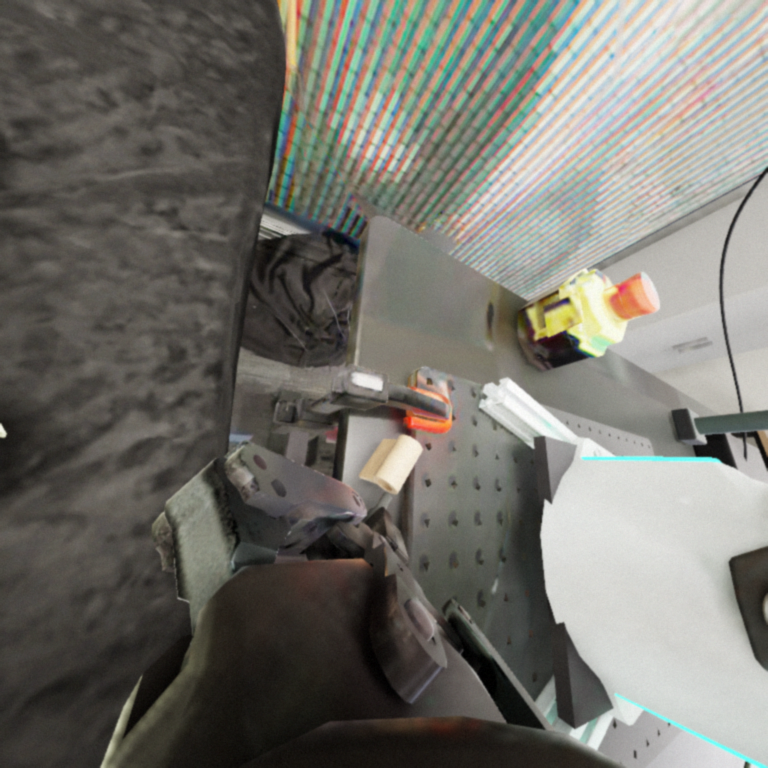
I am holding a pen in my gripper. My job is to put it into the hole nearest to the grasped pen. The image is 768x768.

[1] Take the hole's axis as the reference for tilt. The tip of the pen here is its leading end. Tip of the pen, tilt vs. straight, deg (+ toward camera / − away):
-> -6°
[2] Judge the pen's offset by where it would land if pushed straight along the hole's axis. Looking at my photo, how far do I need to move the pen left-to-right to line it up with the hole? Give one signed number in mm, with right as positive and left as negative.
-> -4.4 mm
